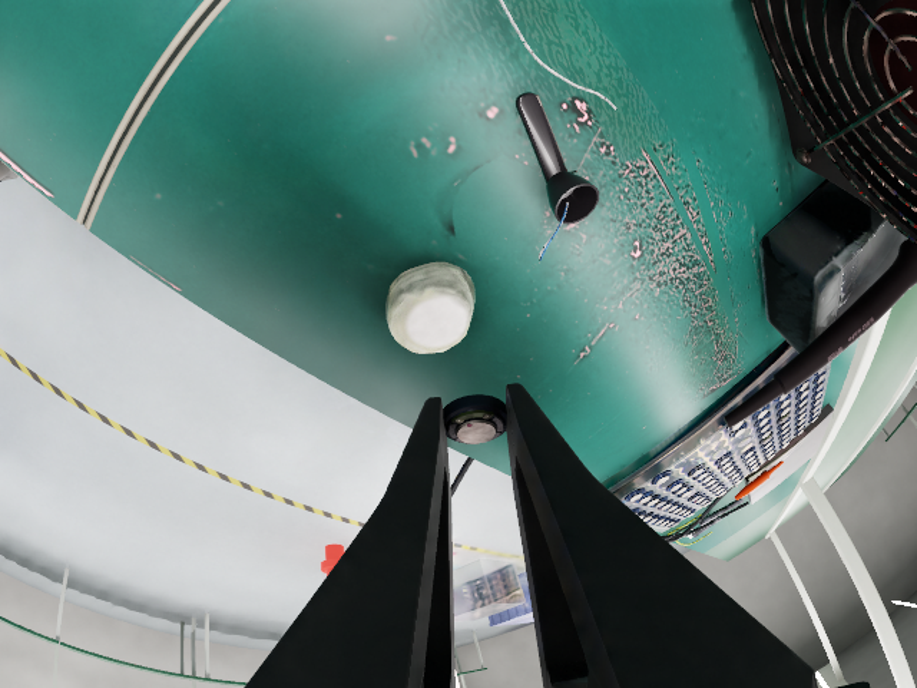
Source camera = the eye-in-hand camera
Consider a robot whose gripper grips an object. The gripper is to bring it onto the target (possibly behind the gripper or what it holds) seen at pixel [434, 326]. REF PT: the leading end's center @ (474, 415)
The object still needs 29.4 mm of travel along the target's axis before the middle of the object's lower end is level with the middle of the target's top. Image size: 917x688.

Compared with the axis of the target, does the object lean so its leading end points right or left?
Right

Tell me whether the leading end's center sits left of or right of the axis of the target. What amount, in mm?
Right, 3.2 mm

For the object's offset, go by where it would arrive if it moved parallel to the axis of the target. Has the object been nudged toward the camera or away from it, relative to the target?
Away from it

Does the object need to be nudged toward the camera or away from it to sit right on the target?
Toward it

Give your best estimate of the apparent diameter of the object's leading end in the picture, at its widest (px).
69 px

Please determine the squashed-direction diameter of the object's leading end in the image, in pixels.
40 px

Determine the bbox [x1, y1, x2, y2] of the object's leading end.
[440, 394, 509, 434]

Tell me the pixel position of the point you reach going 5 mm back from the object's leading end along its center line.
(476, 433)

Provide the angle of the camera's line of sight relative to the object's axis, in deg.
55°

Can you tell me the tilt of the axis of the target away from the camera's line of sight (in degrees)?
40°

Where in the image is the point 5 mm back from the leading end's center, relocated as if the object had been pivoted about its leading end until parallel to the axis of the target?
(480, 432)

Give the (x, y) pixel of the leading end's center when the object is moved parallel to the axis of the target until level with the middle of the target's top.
(449, 335)

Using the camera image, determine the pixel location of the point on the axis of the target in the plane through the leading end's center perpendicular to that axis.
(457, 408)
